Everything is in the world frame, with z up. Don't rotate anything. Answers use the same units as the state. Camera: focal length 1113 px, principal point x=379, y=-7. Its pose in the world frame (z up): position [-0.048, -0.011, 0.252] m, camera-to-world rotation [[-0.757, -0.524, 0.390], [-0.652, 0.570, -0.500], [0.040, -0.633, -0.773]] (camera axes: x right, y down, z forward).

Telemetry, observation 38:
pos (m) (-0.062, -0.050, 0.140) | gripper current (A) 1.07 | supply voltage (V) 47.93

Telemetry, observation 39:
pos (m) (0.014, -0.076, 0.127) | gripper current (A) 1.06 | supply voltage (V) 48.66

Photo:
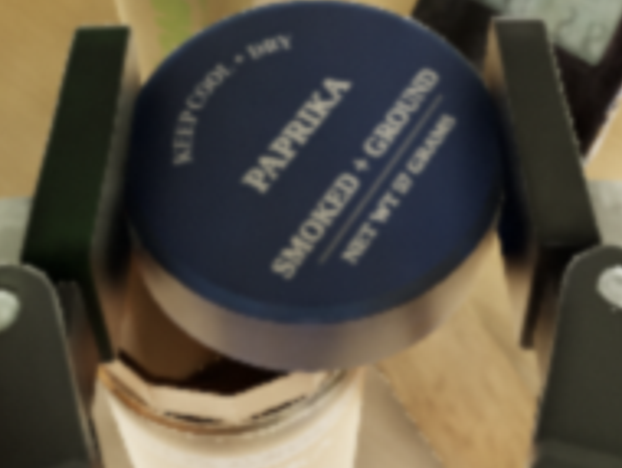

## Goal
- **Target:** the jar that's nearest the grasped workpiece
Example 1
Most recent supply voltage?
48.66 V
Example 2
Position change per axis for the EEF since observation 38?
(0.076, -0.026, -0.013)
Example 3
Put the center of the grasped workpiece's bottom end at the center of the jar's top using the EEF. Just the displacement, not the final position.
(0.009, 0.009, -0.013)
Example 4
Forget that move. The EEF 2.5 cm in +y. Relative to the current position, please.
(0.000, 0.025, 0.000)
